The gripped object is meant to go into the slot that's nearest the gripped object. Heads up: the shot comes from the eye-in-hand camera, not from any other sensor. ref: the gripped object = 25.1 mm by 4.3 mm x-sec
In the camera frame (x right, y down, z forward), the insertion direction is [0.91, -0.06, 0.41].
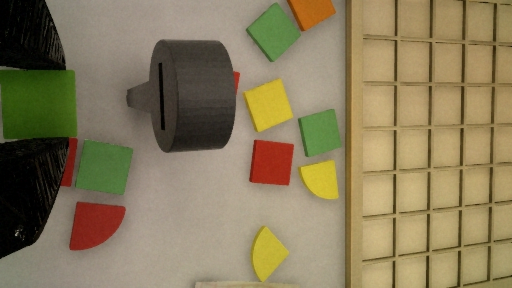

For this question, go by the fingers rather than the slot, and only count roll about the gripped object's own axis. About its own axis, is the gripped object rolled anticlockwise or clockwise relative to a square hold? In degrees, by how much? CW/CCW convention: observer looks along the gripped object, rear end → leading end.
clockwise, 1°

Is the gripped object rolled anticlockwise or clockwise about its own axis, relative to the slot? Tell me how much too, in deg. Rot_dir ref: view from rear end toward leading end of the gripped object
clockwise, 1°

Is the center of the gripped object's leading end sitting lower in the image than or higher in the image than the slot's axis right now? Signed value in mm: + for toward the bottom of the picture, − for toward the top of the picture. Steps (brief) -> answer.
Leading end at (76,103), slot at (161,96)
Gap along the axis ≈ 32.4 mm
Pushed straight in, it lands at (160,101)
Its miss has a component of 4.4 px toward the bottom of the picture
Scale that way ≈ 2.51 px/mm
Offset = 4.4 / 2.51 = 1.8 mm
So: 1.8

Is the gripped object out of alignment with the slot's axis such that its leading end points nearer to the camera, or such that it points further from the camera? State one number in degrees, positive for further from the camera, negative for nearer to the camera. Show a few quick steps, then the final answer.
If it were straight, the gripped object would be seen about 85° from end-on
It's seen about 91° from end-on
Its rear end leans 91 - 85 = 6° further from the camera, so its leading end points nearer to the camera
So: -6
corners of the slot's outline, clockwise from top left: (158,63), (162,62), (165,130), (161,129)
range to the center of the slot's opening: 21.5 cm
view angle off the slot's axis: 76°
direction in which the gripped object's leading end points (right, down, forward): [0.95, -0.04, 0.29]
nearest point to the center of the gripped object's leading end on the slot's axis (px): (76,98)
